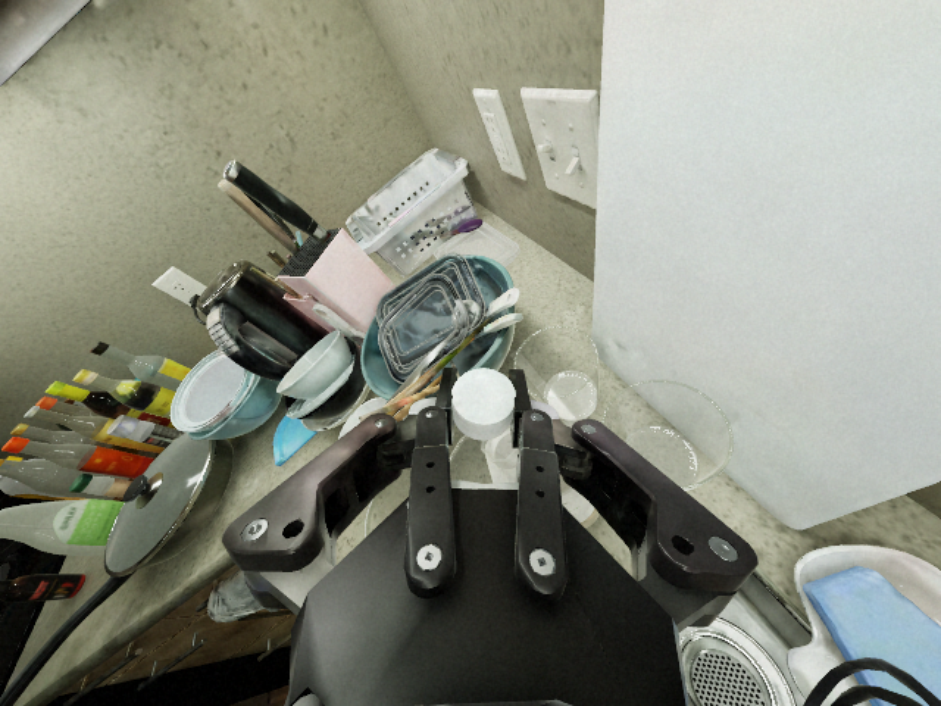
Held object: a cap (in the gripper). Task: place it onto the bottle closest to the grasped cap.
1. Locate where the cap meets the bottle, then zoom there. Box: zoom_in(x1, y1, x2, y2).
zoom_in(430, 360, 580, 510)
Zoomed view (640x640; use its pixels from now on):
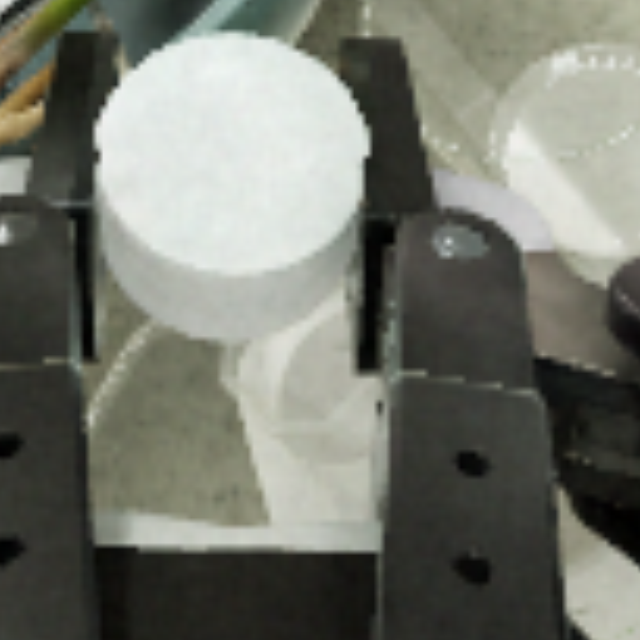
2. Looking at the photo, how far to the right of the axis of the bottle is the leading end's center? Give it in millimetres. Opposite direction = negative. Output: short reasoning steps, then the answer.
Leading end at (227, 217), bottle at (299, 344)
Gap along the axis ≈ 38.2 mm
Pushed straight on, it lands at (340, 318)
Its miss has a component of 42.5 px to the right
Scale that way ≈ 6.79 px/mm
Offset = 42.5 / 6.79 = 6.3 mm
Answer: 6.3
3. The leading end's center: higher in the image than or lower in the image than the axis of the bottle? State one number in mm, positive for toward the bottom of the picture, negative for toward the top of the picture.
-2.8
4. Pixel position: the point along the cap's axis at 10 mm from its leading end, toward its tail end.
(230, 176)
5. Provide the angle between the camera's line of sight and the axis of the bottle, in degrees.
27 degrees
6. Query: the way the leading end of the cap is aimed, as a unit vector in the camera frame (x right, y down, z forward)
[0.00, 0.61, 0.79]
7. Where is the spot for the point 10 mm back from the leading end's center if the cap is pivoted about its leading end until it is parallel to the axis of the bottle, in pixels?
(190, 184)
